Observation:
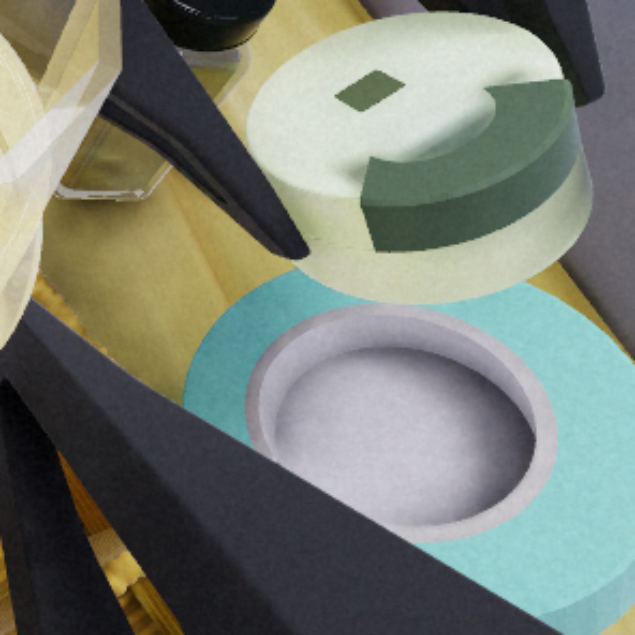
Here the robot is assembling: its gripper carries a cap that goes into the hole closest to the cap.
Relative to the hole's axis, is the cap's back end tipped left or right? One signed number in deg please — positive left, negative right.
1
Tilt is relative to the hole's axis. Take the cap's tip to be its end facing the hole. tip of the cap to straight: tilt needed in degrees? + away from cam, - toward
+3°
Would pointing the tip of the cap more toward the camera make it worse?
Yes
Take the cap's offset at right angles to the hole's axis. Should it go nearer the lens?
Yes
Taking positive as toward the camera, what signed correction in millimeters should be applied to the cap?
+19 mm
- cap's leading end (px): [413, 199]
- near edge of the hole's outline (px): [415, 526]
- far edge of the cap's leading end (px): [382, 115]
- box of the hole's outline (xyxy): [259, 315, 536, 526]
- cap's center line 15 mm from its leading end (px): [399, 150]
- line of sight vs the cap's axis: 39°
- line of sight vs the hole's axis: 24°
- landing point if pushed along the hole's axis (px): [446, 332]
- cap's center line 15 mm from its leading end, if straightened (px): [402, 153]
